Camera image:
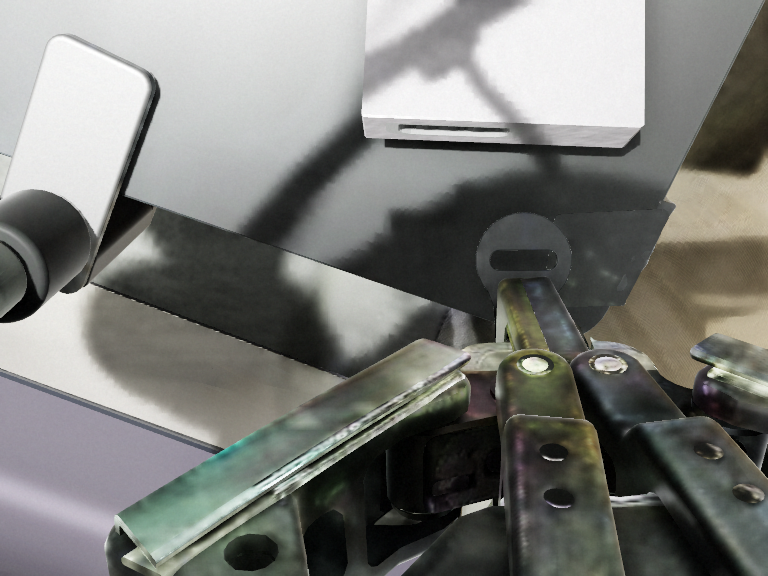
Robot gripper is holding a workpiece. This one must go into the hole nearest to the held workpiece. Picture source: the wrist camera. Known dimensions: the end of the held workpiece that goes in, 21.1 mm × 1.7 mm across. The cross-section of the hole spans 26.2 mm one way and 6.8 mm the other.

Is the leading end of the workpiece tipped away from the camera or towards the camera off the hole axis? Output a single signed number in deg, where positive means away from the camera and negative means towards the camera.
-8
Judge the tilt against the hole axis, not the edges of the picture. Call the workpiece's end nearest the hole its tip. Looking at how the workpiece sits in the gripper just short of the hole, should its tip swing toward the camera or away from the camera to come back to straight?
Its tip should swing 8° away from the camera.
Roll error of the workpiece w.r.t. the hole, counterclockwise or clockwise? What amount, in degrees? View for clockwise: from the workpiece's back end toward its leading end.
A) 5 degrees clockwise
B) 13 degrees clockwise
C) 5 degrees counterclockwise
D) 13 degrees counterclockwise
C
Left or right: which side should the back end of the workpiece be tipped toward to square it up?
Left
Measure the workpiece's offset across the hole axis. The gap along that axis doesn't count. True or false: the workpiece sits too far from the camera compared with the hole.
False
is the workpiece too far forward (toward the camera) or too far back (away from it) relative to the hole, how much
too far forward, 6.6 mm
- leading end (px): [523, 212]
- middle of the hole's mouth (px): [453, 131]
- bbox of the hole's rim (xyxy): [398, 124, 509, 136]
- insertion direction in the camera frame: [0.05, -0.99, 0.13]
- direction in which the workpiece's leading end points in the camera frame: [0.00, -1.00, 0.00]
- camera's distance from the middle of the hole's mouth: 19.2 cm
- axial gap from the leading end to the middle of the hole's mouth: 20.8 mm
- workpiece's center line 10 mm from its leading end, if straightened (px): [522, 256]
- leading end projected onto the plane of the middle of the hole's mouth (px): [525, 122]
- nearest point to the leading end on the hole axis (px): [450, 217]
